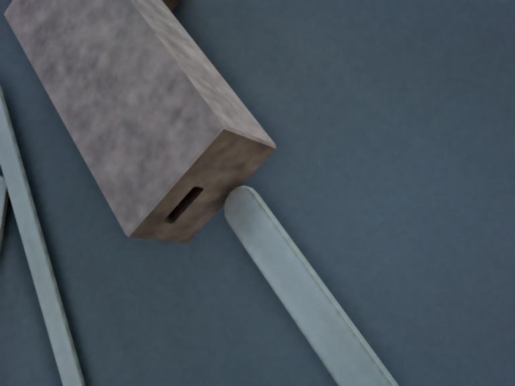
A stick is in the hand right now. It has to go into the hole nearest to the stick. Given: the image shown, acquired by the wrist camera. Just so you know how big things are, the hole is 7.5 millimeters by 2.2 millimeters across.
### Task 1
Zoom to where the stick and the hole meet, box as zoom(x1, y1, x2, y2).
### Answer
zoom(130, 70, 400, 340)
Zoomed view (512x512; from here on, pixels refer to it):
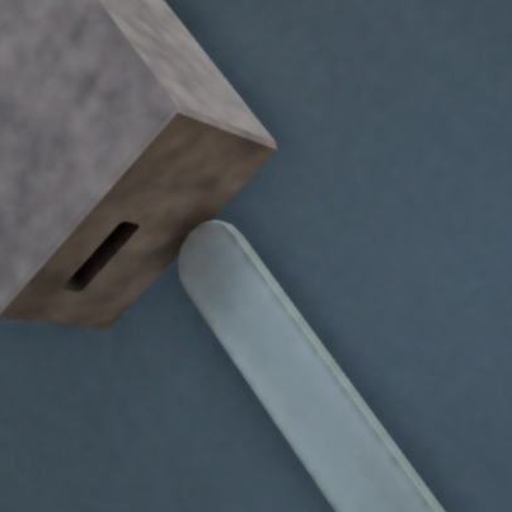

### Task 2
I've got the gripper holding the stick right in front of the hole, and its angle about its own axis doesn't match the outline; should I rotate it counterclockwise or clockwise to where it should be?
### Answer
Rotate it 8° clockwise.

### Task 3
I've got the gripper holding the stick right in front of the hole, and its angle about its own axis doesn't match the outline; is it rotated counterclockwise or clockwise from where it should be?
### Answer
It's rotated 8° counterclockwise from where it should be.

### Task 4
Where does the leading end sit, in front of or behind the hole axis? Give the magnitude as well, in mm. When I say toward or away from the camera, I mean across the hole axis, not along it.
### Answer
3.1 mm behind

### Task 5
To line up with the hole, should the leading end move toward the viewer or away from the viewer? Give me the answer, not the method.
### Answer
Toward
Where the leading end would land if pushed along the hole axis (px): (187, 225)
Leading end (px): (193, 234)
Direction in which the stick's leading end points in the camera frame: [-0.53, -0.72, 0.45]
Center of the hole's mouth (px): (100, 257)

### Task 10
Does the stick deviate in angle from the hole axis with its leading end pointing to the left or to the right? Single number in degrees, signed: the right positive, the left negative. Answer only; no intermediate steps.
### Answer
0
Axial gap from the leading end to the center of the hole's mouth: 0.9 mm
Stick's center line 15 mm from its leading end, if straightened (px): (299, 386)
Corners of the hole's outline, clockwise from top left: (122, 220), (141, 225), (80, 292), (60, 289)
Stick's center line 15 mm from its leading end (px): (300, 386)
